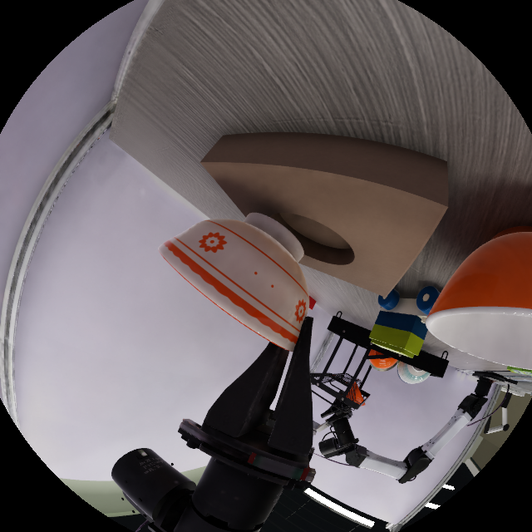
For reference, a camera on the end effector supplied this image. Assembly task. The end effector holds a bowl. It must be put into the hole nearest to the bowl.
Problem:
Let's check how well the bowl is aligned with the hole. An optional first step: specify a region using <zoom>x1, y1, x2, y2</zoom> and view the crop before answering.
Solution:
<zoom>90, 100, 360, 370</zoom>
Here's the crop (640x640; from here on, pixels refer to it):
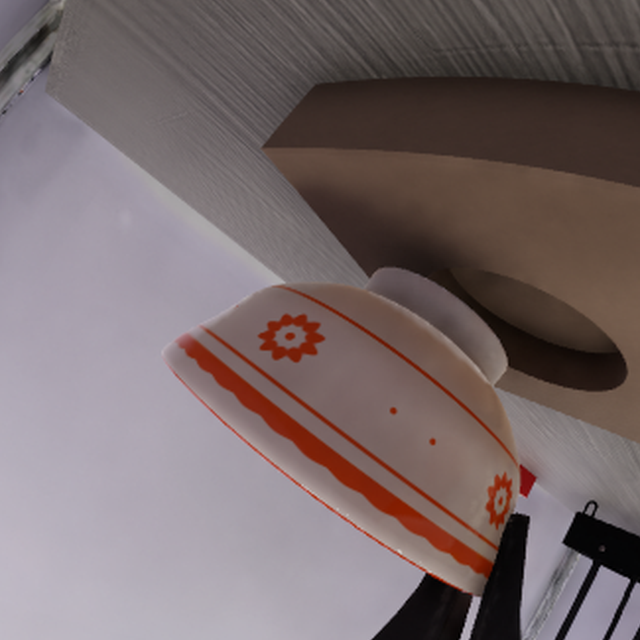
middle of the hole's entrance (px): [522, 336]
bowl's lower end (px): [439, 321]
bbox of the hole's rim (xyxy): [423, 268, 627, 391]
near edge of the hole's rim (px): [554, 296]
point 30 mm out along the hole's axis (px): [481, 419]
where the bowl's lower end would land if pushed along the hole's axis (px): [453, 297]
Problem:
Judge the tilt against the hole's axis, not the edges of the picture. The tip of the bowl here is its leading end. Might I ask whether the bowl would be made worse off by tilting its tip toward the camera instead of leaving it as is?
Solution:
No
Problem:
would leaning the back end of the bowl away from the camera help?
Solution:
yes
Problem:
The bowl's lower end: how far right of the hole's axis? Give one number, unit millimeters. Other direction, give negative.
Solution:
-25.2
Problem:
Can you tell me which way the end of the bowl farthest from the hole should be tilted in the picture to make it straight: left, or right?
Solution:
Right
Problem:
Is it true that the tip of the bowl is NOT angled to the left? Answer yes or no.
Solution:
yes
